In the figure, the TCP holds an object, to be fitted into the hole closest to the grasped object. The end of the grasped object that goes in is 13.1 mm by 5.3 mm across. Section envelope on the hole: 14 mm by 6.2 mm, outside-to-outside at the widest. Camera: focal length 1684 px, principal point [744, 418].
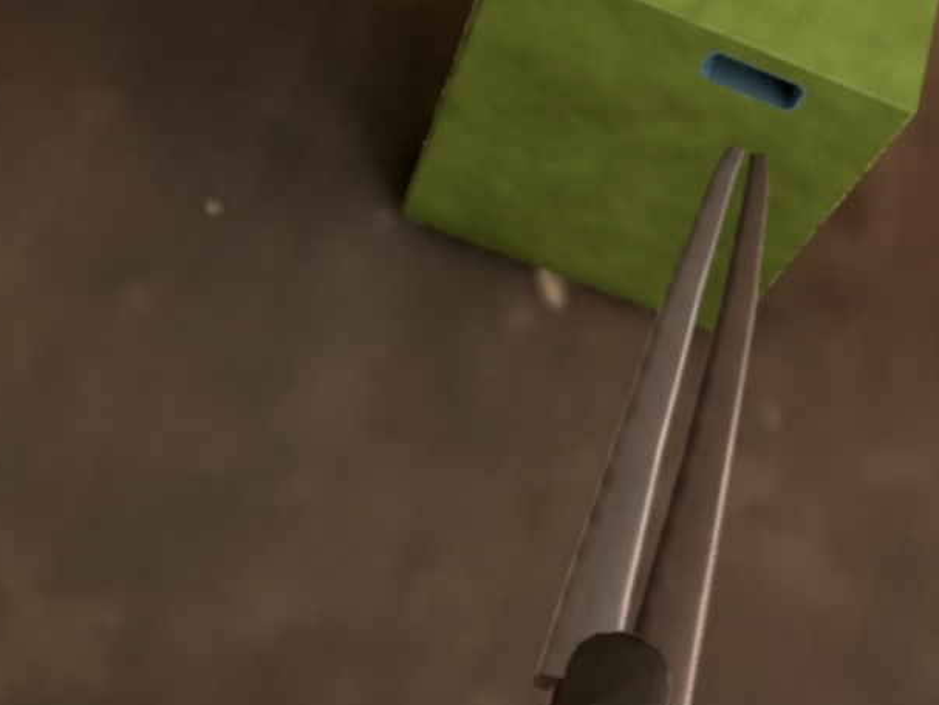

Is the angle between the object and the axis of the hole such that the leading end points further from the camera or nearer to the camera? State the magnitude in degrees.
2 deg nearer
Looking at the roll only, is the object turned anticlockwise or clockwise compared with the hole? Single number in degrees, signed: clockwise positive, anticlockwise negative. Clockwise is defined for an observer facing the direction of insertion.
-7
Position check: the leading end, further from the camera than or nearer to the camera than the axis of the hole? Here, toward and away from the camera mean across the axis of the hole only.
further
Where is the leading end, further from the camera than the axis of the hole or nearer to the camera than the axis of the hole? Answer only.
further
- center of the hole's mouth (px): [752, 82]
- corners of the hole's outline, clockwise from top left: [713, 50], [806, 88], [789, 112], [699, 75]
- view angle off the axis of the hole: 53 deg
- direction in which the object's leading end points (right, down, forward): [0.20, -0.89, 0.42]
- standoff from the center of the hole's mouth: 6.3 mm
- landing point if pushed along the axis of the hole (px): [756, 117]
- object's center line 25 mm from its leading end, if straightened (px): [710, 300]
